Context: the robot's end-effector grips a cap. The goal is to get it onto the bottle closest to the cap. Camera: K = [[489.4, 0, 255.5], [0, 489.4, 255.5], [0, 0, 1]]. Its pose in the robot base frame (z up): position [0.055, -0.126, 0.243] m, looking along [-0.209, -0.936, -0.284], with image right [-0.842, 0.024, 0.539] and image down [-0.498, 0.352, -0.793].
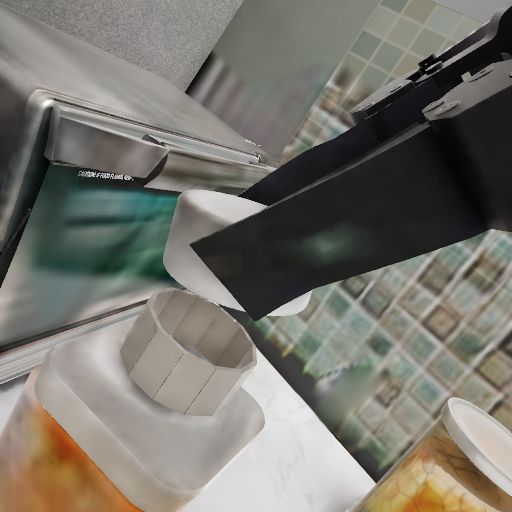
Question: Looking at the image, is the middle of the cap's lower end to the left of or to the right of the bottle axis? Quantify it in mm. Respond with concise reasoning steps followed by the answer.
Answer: Bottom at (235, 282), bottle at (205, 327)
Gap along the axis ≈ 17.0 mm
Pushed straight on, it lands at (204, 327)
Its miss has a component of 0.6 px to the left
Scale that way ≈ 3.4 px/mm
Offset = 0.6 / 3.4 = 0.2 mm
Answer: Left, 0.2 mm
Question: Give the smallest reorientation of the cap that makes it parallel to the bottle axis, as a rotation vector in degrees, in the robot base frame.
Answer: [-4, -15, 0]
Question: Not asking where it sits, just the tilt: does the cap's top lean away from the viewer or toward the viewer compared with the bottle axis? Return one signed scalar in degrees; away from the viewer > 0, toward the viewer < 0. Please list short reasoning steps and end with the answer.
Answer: If it were straight, the cap would be seen about 70° from end-on
It's seen about 71° from end-on
Its top leans 71 - 70 = 1° away from the viewer, so its bottom points toward the viewer
Answer: 1
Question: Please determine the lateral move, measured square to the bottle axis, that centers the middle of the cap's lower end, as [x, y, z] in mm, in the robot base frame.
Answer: [-0.2, 0.0, 0.0]
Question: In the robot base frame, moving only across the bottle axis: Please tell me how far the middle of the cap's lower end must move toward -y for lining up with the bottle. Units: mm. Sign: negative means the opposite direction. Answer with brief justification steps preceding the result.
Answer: Move to the right ≈ 0.2 mm, along [-0.98, 0.21, 0.00]
Move away from the viewer ≈ 0.1 mm, along [-0.21, -0.98, 0.00]
y: 0.2 × 0.21 + 0.1 × -0.98 = -0.1 mm
Answer: 0.1
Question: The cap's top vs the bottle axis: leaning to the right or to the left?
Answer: Left
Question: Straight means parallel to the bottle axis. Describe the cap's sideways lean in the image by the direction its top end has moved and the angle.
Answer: Left, 15°
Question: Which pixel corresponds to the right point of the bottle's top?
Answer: (257, 362)
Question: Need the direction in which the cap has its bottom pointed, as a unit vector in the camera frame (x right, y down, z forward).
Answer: [-0.31, 0.91, 0.27]
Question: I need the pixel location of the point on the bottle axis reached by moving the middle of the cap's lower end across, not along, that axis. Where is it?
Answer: (235, 282)
